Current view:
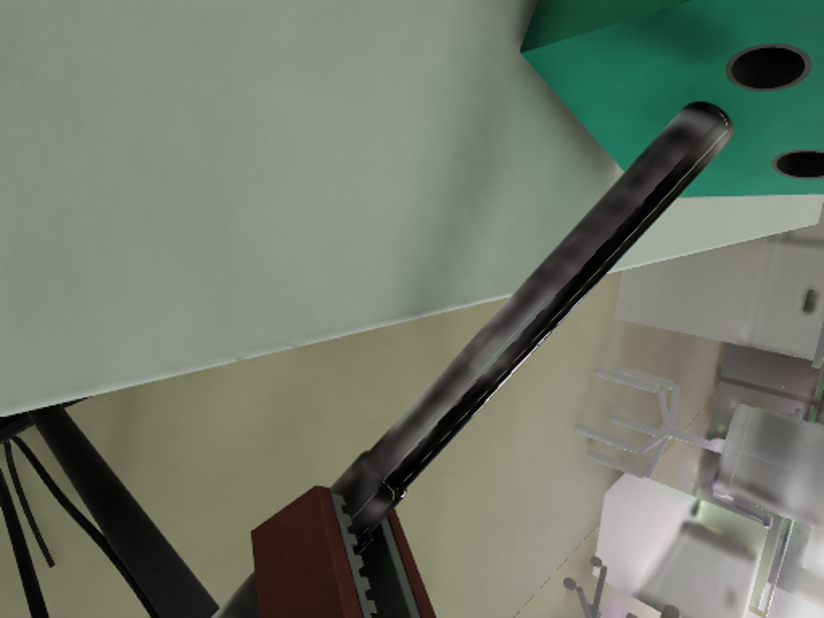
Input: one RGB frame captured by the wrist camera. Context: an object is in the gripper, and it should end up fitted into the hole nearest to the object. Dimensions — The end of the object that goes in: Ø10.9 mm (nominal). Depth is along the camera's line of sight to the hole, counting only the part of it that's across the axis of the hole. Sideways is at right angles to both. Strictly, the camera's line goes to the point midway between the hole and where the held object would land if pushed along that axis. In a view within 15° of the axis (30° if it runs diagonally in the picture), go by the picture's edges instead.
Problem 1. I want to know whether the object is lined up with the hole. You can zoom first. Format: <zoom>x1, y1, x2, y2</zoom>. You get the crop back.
<zoom>524, 0, 824, 300</zoom>
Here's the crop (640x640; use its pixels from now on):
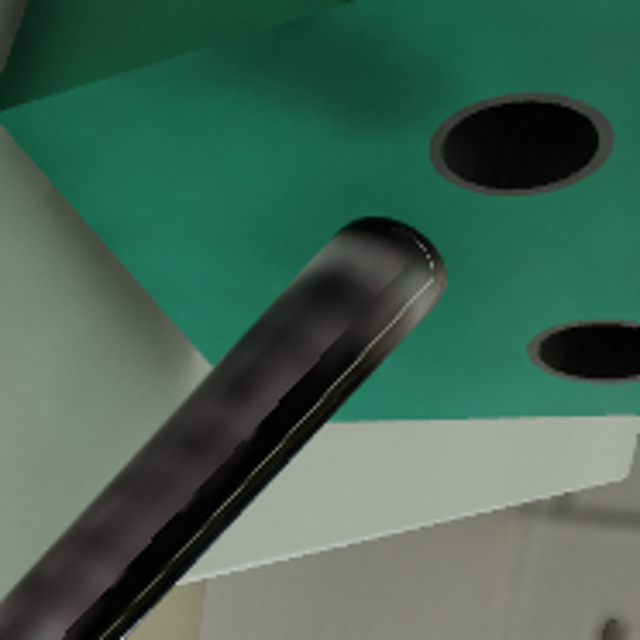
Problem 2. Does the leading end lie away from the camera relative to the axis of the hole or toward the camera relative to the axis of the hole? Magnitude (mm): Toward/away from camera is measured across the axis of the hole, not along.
Away, 0.7 mm
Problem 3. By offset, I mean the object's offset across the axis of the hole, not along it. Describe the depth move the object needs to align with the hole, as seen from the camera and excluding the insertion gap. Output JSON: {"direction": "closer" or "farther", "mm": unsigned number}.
{"direction": "closer", "mm": 0.7}
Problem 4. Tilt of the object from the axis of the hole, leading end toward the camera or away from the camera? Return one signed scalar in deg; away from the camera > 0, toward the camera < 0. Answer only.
0
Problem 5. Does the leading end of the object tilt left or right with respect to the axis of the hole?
Right
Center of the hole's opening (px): x=517, y=147
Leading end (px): x=401, y=251
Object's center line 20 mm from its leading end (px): x=246, y=418
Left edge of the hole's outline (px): x=441, y=143
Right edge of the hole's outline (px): x=597, y=151
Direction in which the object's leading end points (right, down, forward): [0.66, -0.74, -0.09]
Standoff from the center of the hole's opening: 10.6 mm
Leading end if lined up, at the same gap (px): x=484, y=254
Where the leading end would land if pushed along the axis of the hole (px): x=433, y=148
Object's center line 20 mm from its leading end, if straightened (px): x=337, y=451
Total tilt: 24°
